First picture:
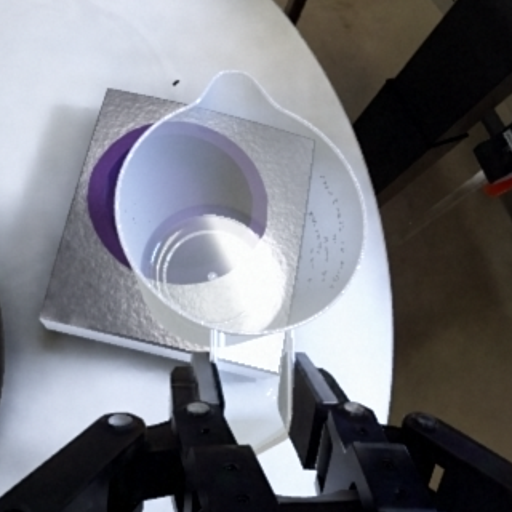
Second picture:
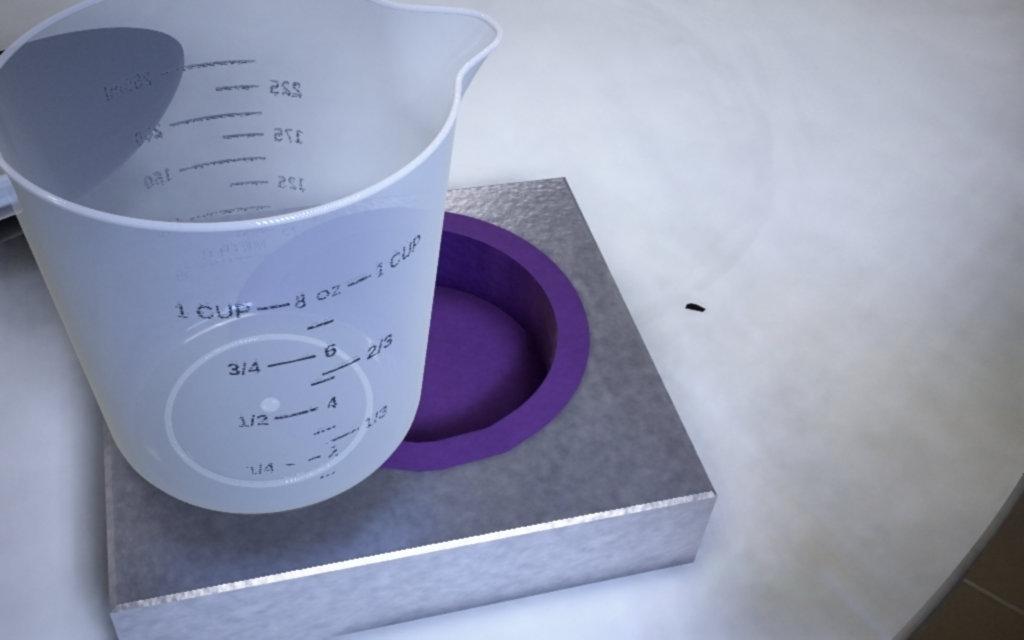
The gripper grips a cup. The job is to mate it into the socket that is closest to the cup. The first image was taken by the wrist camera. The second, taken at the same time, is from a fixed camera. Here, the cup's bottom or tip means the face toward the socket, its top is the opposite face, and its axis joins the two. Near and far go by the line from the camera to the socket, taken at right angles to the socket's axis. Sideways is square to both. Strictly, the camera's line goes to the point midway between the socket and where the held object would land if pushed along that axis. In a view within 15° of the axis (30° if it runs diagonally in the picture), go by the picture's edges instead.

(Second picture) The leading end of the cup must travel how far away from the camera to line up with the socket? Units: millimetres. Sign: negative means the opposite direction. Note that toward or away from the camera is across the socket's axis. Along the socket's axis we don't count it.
28.3
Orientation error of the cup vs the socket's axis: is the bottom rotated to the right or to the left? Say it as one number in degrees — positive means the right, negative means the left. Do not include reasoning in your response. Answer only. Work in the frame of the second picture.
1
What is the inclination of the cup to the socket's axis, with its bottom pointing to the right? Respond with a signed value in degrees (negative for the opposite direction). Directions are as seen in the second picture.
1
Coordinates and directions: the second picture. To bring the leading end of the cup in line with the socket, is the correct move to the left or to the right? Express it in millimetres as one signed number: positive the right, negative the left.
34.1
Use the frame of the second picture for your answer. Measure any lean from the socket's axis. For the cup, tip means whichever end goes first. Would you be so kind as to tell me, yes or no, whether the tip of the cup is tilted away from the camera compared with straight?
No
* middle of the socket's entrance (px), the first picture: (179, 197)
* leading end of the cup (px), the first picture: (212, 277)
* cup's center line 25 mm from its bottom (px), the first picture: (219, 261)
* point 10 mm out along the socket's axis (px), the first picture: (181, 189)
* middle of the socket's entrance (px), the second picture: (411, 324)
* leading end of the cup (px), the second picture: (270, 407)
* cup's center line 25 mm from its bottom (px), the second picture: (260, 328)
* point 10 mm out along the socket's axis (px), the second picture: (412, 296)
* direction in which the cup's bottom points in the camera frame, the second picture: [-0.06, 0.73, 0.69]
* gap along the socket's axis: 4.2 mm
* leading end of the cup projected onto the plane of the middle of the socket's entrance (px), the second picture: (271, 419)
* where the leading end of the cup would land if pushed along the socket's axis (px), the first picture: (210, 279)
